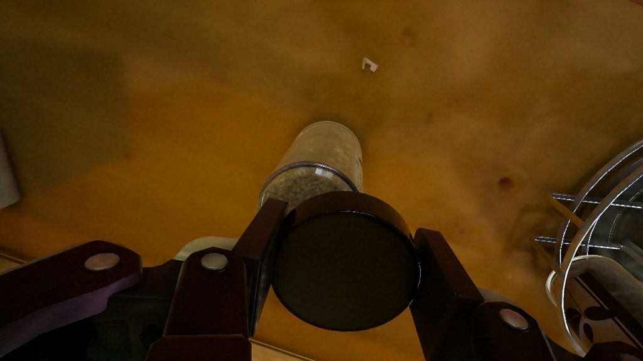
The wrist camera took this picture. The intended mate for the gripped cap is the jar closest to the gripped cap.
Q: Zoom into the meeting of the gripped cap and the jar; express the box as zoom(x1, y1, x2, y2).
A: zoom(200, 61, 500, 361)
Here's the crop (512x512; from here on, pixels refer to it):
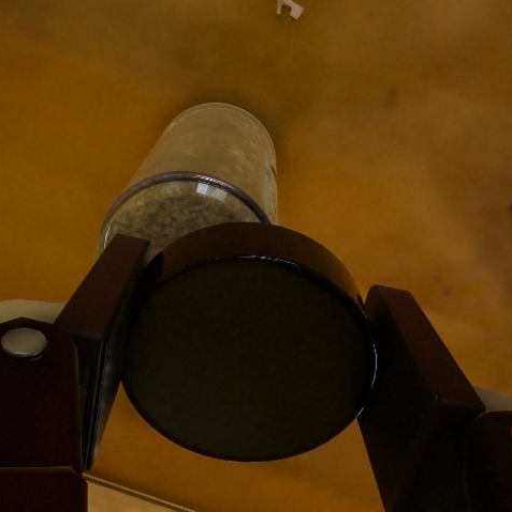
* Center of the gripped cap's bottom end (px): [245, 326]
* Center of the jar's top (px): [180, 283]
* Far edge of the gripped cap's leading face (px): [225, 412]
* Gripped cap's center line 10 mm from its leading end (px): [245, 361]
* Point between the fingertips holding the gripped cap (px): [249, 299]
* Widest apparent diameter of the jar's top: 185 px
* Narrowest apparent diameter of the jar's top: 157 px
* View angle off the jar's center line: 32.6°
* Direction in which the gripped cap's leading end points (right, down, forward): [0.06, -0.40, 0.91]
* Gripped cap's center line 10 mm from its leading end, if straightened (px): [242, 360]
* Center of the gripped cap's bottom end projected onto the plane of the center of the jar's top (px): [248, 287]
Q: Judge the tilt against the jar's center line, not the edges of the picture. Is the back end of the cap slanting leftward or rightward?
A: It slants rightward.
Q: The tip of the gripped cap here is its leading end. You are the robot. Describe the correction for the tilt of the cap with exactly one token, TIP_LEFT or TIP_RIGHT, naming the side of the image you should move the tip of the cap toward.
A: TIP_RIGHT
